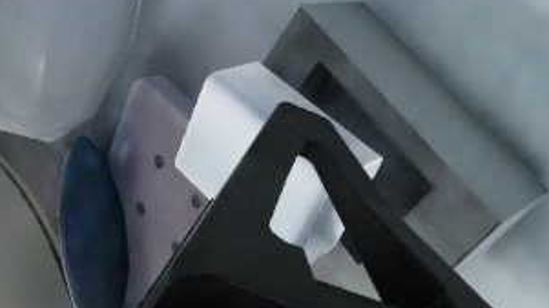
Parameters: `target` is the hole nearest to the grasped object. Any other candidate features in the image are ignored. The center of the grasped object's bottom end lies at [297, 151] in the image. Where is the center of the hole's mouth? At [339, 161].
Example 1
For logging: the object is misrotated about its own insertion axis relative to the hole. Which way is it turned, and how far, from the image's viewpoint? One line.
counterclockwise 10 degrees
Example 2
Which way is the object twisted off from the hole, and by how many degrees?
Counterclockwise, 10°
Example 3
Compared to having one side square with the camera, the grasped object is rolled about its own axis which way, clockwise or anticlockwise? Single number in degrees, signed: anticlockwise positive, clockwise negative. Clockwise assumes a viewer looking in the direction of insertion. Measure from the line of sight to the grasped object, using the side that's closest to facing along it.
+32
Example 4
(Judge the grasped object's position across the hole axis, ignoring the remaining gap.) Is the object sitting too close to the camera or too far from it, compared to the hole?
Too far
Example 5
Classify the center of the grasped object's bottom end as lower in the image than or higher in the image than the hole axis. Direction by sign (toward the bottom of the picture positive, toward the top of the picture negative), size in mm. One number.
-6.3
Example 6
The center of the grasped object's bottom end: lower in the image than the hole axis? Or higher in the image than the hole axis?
Higher
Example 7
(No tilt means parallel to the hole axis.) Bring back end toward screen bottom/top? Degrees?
Toward screen top, 5°
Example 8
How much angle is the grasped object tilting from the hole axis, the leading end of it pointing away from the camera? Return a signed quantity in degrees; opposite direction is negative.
+1
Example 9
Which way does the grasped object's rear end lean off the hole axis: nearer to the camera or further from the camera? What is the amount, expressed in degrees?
Nearer, 1 deg
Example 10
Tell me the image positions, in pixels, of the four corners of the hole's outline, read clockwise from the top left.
[320, 58], [434, 186], [358, 265], [261, 141]
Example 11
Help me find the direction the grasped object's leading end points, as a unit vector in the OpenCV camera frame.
[0.60, -0.17, 0.78]
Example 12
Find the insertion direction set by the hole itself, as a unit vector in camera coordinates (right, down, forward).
[0.64, -0.09, 0.77]
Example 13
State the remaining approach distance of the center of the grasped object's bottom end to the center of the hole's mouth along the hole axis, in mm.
4.3 mm
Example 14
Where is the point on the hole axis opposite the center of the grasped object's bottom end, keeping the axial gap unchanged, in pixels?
[330, 164]
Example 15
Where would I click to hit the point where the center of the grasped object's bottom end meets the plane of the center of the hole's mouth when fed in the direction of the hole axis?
[306, 148]
